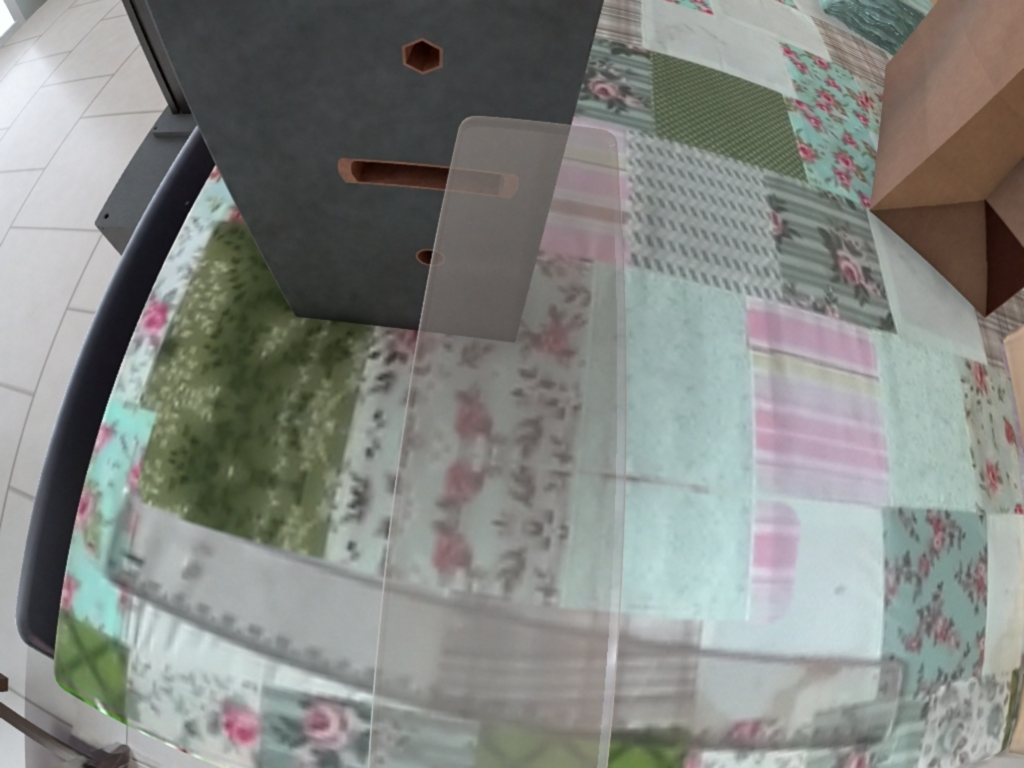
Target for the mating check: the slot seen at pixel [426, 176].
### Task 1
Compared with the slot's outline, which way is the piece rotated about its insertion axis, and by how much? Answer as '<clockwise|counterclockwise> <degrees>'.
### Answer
counterclockwise 3
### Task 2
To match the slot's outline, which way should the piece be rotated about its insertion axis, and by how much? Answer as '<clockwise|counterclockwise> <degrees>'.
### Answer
clockwise 3
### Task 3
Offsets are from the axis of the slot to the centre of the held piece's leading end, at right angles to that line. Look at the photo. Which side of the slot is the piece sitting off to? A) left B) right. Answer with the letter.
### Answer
B
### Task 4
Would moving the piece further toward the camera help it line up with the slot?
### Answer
No
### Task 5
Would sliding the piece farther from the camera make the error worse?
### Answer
No
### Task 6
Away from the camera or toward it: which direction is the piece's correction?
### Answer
Away from the camera.
